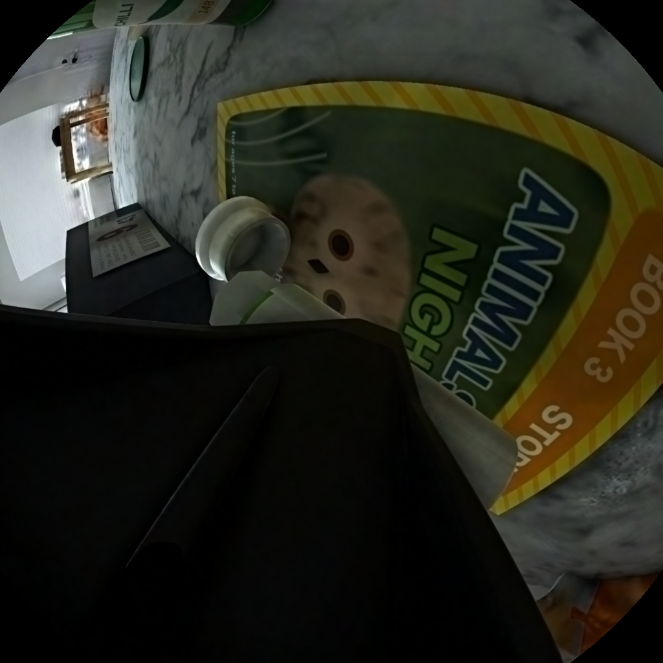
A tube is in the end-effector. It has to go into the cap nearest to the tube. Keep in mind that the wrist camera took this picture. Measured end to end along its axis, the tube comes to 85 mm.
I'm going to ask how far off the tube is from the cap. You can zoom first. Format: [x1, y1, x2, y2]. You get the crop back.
[140, 150, 350, 360]
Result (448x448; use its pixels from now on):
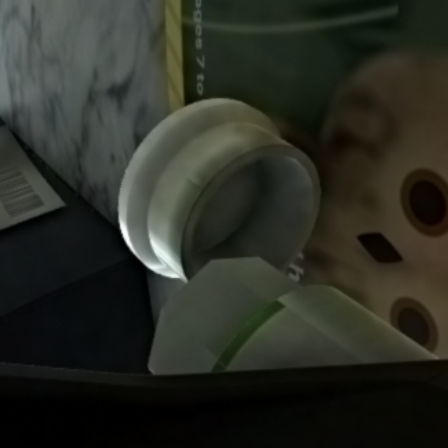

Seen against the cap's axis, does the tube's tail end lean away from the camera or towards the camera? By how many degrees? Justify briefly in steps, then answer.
Leading end at (214, 326)
10 mm back along its center line: (258, 363)
If it were straight, that would be at (255, 365)
The difference has a component of 1.3 px away from the camera
At about 4.04 px/mm, that's 1.3 / 4.04 = 0.3 mm
Its tail end leans asin(0.3 / 10) = 2° that way, so its leading end points towards the camera
=> 2 degrees away

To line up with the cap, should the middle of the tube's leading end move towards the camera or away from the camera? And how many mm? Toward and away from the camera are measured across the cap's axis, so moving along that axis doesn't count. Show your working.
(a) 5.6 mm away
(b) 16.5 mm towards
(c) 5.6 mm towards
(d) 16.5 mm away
Leading end at (214, 326), cap at (255, 226)
Gap along the axis ≈ 11.2 mm
Pushed straight in, it lands at (174, 289)
Its miss has a component of 23.3 px towards the camera
Scale that way ≈ 4.19 px/mm
Offset = 23.3 / 4.19 = 5.6 mm
=> a

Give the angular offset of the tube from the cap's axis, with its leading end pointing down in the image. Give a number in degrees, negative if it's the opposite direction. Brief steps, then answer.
Leading end at (214, 326)
10 mm back along its center line: (258, 363)
If it were straight, that would be at (255, 365)
The difference has a component of 3.1 px up in the image
At about 7.26 px/mm, that's 3.1 / 7.26 = 0.4 mm
Its tail end leans asin(0.4 / 10) = 2° that way, so its leading end points down in the image
=> 2
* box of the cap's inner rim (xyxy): [191, 155, 313, 293]
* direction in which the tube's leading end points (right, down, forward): [-0.77, -0.55, 0.33]
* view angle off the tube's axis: 53 degrees
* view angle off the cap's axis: 48 degrees
